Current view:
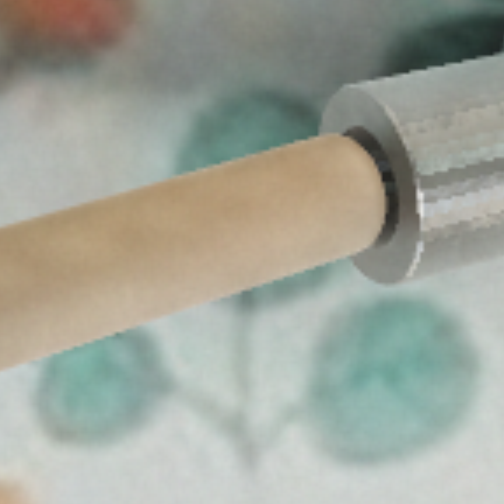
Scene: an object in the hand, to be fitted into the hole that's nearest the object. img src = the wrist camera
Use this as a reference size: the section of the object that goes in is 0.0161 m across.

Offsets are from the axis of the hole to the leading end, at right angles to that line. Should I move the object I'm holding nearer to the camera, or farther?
I should move it farther.
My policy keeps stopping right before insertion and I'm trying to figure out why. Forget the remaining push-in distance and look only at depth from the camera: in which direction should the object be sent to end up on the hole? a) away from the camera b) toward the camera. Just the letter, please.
a
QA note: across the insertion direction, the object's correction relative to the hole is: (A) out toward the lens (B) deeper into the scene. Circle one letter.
B
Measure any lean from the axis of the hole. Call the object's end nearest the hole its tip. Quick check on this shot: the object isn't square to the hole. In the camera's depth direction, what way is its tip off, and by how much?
Away from the camera, 6°
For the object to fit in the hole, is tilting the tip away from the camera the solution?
No
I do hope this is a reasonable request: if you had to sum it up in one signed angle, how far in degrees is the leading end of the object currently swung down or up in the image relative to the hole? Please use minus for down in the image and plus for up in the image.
+3°
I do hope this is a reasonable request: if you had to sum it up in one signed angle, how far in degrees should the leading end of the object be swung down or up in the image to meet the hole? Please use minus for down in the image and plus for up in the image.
-3°
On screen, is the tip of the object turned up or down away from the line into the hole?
up
